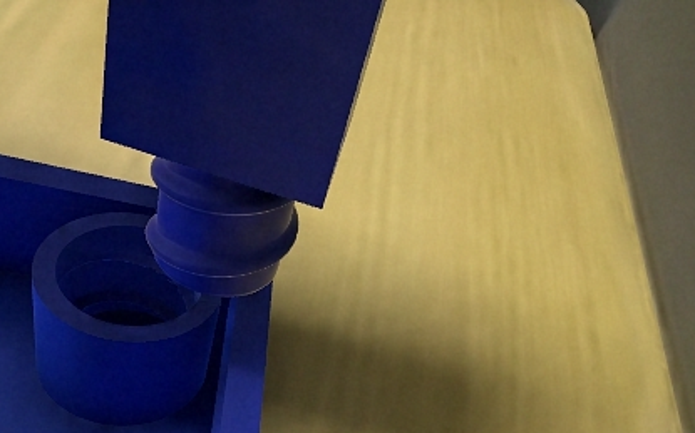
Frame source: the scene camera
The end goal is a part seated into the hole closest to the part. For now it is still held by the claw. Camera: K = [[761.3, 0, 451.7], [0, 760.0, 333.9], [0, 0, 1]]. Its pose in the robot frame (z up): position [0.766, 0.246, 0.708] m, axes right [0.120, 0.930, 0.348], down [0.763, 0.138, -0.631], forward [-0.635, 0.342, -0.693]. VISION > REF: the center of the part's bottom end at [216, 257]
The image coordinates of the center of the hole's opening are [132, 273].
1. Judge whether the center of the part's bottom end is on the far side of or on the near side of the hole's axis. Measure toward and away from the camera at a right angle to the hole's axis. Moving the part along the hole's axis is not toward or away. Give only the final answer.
near side

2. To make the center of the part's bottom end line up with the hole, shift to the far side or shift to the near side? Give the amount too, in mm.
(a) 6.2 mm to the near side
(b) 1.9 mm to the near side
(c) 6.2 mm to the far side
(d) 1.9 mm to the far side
c

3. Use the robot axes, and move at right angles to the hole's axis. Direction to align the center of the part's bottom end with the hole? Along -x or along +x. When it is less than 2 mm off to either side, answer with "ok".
-x

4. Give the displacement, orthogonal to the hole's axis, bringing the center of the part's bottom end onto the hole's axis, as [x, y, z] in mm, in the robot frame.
[-6.0, -13.2, 0.0]

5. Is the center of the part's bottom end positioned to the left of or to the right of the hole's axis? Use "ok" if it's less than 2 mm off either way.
right

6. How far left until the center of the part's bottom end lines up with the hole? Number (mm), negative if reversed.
+13.1

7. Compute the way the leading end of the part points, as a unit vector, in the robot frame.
[0.11, -0.01, -0.99]

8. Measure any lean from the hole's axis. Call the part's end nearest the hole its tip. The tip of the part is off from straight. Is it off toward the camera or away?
toward

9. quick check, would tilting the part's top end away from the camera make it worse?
yes

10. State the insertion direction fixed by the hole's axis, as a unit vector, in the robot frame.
[0.00, 0.00, -1.00]

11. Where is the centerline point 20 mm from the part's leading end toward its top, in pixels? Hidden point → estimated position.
[235, 155]

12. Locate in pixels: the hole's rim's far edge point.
[140, 226]

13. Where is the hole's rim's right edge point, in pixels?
[204, 283]

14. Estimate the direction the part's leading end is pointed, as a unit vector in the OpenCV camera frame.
[-0.34, 0.71, 0.61]

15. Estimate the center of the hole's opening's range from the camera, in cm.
14.8 cm

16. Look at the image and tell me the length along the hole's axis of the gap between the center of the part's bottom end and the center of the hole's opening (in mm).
13.1

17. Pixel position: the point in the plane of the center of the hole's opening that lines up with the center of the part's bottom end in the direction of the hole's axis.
[206, 309]
